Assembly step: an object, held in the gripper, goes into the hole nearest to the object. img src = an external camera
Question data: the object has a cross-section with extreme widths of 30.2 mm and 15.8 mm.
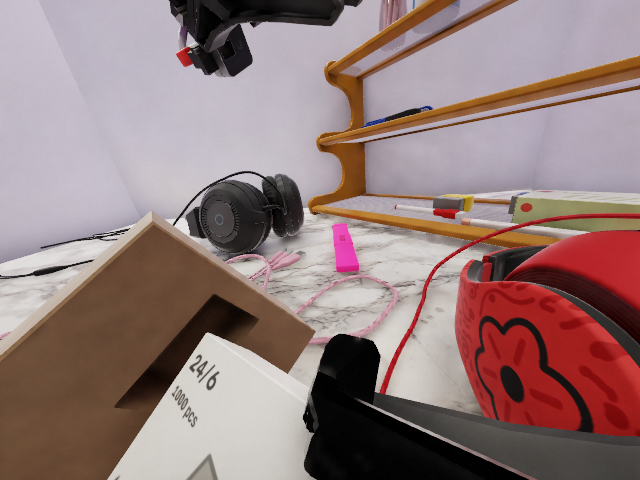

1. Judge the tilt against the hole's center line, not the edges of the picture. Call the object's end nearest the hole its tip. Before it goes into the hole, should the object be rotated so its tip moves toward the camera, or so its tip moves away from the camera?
It should be rotated so its tip moves toward the camera.
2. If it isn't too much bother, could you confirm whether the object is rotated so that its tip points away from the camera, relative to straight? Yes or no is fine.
Yes
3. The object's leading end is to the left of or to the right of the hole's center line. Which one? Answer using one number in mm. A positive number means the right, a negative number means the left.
-4.2
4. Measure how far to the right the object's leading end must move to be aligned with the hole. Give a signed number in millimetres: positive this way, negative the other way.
4.2
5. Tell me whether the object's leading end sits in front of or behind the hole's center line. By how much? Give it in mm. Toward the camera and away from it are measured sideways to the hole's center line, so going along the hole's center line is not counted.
Behind, 0.4 mm
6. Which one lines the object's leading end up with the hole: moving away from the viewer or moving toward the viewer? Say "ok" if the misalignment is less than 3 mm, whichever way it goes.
ok
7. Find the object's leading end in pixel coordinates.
(191, 406)
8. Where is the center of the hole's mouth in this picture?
(199, 355)
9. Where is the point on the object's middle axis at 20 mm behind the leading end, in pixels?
(232, 466)
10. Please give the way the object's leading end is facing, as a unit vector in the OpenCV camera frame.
[-0.77, 0.00, 0.64]
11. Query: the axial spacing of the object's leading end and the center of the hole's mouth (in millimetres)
15.1 mm
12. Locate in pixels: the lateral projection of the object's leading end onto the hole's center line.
(210, 394)
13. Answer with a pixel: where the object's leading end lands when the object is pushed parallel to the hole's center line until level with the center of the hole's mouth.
(183, 364)
